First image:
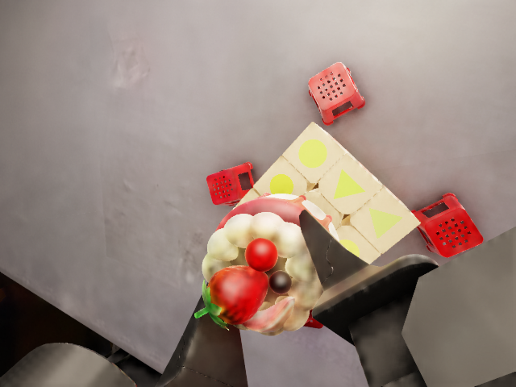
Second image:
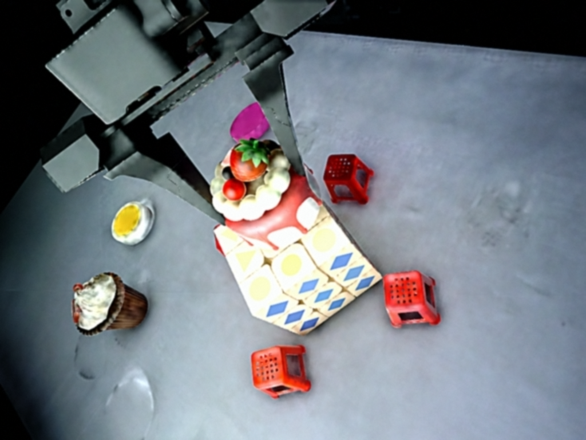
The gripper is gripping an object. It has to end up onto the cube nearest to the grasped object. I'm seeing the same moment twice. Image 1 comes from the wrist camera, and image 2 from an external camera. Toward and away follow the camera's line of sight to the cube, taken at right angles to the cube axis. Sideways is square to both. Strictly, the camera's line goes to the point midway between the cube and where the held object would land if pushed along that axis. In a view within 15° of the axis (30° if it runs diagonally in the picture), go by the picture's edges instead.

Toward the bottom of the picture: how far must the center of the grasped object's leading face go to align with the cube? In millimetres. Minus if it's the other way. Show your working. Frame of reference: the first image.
Leading end at [285, 250], cube at [312, 218]
Gap along the axis ≈ 23.3 mm
Pushed straight on, it lands at [294, 240]
Its miss has a component of 23.2 px toward the bottom of the picture
Scale that way ≈ 1.5 px/mm
Offset = 23.2 / 1.5 = 15.5 mm
=> -15.5
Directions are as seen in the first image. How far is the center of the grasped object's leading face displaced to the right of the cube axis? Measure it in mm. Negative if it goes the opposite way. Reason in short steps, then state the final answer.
Leading end at [285, 250], cube at [312, 218]
Gap along the axis ≈ 23.3 mm
Pushed straight on, it lands at [294, 240]
Its miss has a component of 17.5 px to the left
Scale that way ≈ 1.52 px/mm
Offset = 17.5 / 1.52 = 11.5 mm
=> -11.5
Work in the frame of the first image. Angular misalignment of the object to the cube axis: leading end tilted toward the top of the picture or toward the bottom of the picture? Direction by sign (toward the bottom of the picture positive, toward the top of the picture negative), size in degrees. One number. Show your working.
Leading end at [285, 250]
50 mm back along its center line: [255, 282]
If it were straight, that would be at [255, 282]
The difference has a component of 0.1 px toward the top of the picture
At about 2.23 px/mm, that's 0.1 / 2.23 = 0.0 mm
Its tail end leans asin(0.0 / 50) = 0° that way
=> 0
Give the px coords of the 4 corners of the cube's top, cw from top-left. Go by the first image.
[311, 119], [422, 223], [313, 311], [225, 215]
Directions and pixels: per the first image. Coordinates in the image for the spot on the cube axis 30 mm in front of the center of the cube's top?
[303, 228]
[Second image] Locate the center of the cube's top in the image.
[274, 235]
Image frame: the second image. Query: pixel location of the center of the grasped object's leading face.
[278, 205]
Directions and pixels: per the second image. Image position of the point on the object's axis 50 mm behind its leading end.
[241, 171]
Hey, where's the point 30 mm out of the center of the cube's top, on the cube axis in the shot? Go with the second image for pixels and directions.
[254, 220]
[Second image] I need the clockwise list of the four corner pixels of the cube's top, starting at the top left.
[212, 230], [294, 164], [351, 242], [252, 316]
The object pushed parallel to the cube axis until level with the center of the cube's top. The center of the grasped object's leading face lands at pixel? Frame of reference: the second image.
[293, 218]
